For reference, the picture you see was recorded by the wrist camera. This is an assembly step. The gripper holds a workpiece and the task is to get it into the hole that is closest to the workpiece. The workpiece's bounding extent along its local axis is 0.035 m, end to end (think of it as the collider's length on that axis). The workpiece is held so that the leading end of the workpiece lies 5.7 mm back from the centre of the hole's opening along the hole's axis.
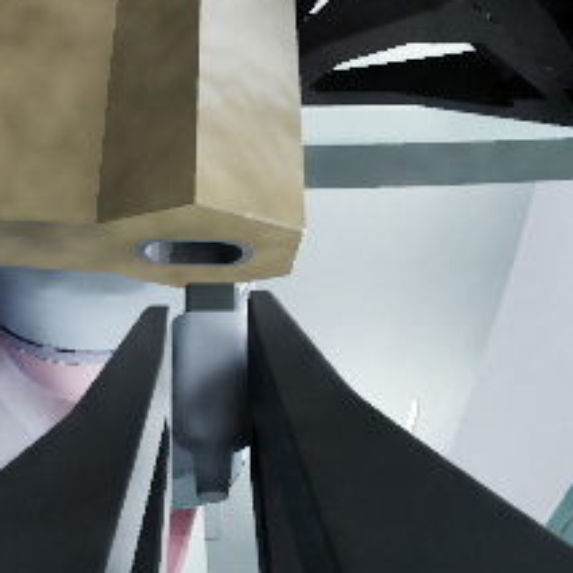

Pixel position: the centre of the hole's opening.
(194, 253)

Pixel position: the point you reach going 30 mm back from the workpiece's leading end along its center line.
(212, 466)

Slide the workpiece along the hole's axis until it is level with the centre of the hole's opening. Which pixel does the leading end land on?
(212, 253)

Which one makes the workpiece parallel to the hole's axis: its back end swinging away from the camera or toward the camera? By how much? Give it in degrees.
Away, 18 degrees

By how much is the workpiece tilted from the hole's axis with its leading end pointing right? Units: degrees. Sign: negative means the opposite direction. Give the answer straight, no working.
-1
